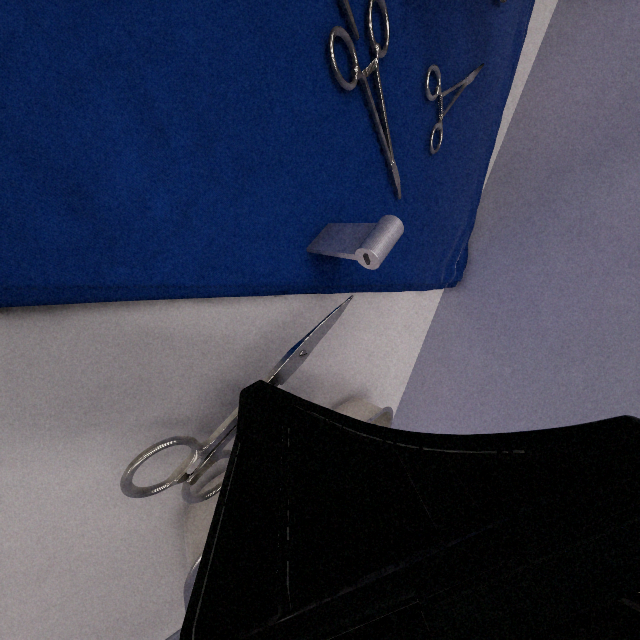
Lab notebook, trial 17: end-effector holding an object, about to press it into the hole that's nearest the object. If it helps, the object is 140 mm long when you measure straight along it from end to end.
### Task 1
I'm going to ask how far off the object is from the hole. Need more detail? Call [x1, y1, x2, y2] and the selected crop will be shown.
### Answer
[300, 240, 410, 350]
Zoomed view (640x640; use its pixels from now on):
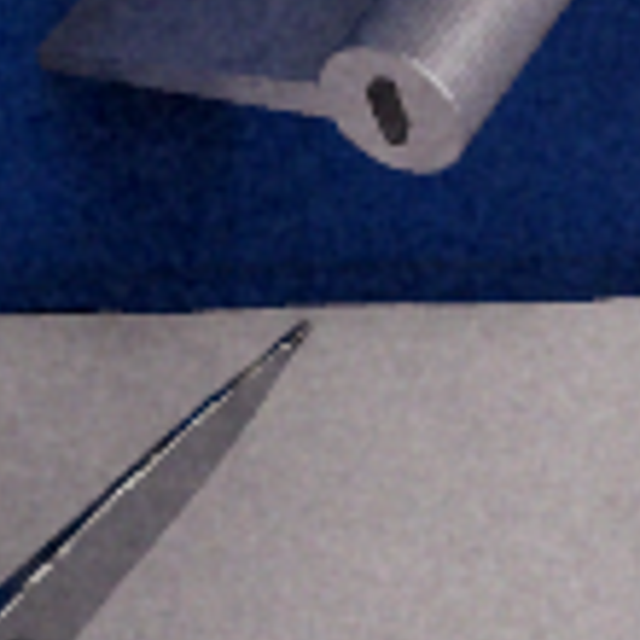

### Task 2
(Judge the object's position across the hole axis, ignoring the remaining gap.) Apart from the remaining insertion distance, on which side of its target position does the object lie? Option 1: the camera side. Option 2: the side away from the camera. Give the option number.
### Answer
2

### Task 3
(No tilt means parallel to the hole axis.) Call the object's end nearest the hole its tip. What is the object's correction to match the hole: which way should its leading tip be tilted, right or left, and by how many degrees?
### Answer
Left, 6.4 degrees
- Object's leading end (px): [308, 324]
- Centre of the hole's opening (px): [389, 112]
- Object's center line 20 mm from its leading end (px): [184, 457]
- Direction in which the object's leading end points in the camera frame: [0.67, -0.71, 0.24]
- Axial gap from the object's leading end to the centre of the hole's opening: 24 mm
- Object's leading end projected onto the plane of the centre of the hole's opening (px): [422, 165]
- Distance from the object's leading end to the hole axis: 8 mm
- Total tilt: 6.6°
